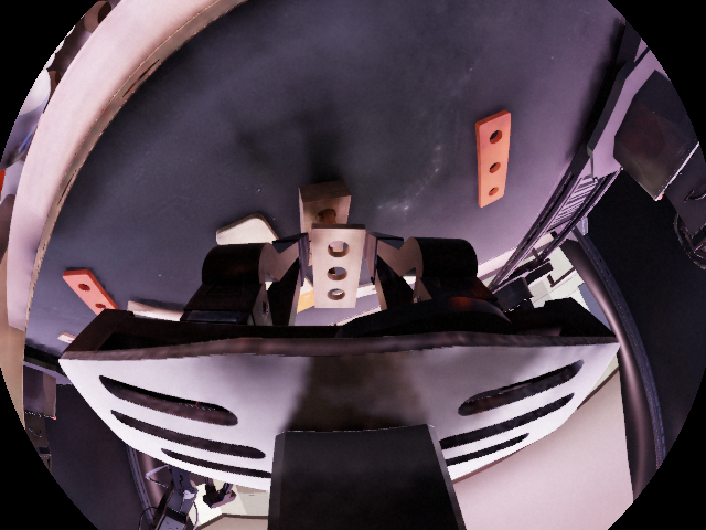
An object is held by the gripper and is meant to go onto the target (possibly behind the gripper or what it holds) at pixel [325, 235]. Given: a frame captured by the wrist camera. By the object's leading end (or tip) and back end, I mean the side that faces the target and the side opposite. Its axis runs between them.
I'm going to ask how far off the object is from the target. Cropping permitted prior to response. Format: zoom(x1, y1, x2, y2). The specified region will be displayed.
zoom(240, 180, 400, 340)
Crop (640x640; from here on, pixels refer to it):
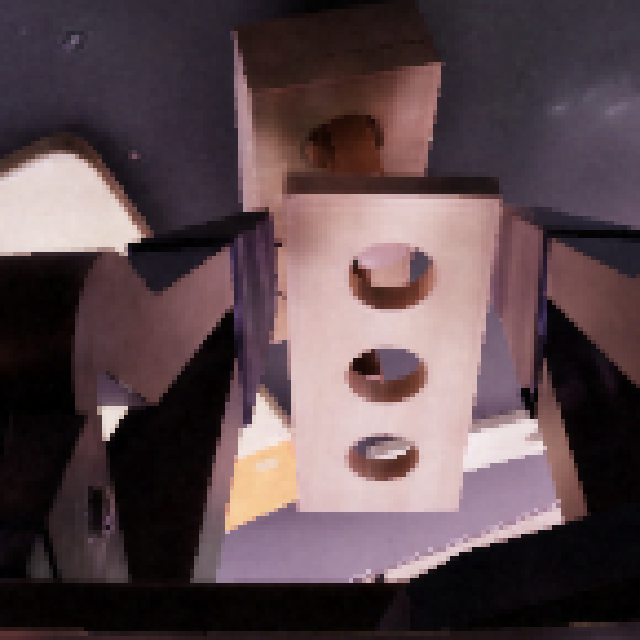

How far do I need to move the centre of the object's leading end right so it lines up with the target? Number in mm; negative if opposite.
0.0

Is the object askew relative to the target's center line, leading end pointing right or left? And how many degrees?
Right, 11 deg

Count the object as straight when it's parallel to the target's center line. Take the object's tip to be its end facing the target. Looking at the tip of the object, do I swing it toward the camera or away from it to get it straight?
Toward
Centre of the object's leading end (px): [383, 355]
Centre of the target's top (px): [339, 223]
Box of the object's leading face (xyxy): [285, 173, 497, 490]
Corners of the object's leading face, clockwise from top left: [285, 173], [497, 175], [455, 488], [298, 490]
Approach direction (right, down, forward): [-0.31, -0.83, 0.46]
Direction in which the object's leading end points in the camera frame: [-0.08, -0.70, 0.71]
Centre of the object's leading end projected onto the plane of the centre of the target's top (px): [339, 225]
